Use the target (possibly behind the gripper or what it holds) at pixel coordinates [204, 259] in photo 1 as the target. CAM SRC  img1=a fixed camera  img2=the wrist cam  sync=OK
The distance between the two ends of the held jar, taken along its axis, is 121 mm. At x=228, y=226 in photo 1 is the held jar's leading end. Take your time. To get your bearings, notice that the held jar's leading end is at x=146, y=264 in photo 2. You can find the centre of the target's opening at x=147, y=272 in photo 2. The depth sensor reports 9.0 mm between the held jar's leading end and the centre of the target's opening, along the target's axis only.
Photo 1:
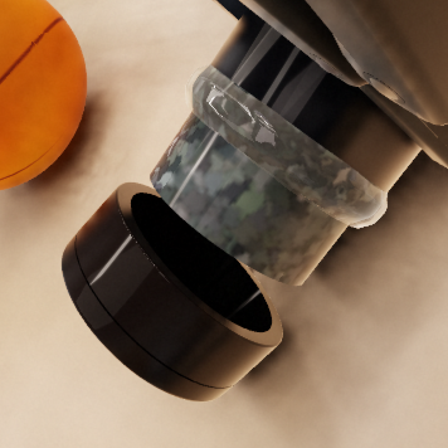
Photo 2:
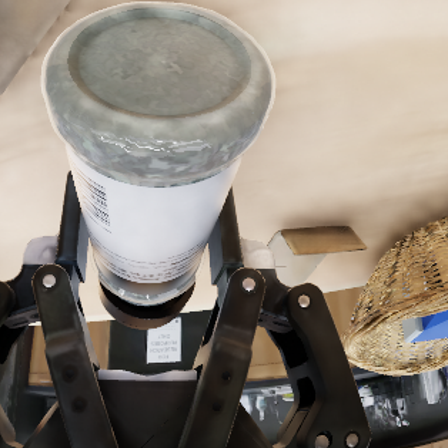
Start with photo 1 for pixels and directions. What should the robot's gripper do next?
Tilt the held jar's rear end 9° right, pivoting on its leading end. Shift the held jar 1 mm right and 1 mm toward the camera. Then slide it straight in.
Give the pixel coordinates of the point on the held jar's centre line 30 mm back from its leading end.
x=310, y=112
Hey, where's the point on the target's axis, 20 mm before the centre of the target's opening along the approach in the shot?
x=267, y=196
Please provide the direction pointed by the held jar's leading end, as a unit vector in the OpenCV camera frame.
[-0.57, 0.78, 0.25]
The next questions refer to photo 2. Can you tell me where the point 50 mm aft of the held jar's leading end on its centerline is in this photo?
x=149, y=215
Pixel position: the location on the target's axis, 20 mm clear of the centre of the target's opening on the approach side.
x=153, y=253
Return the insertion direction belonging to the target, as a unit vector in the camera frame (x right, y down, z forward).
[-0.15, 0.49, 0.86]
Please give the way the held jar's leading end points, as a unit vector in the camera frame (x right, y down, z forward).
[-0.04, 0.41, 0.91]
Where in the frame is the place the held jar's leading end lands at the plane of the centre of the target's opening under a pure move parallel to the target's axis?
x=143, y=272
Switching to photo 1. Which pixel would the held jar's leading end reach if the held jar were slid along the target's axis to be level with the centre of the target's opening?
x=201, y=253
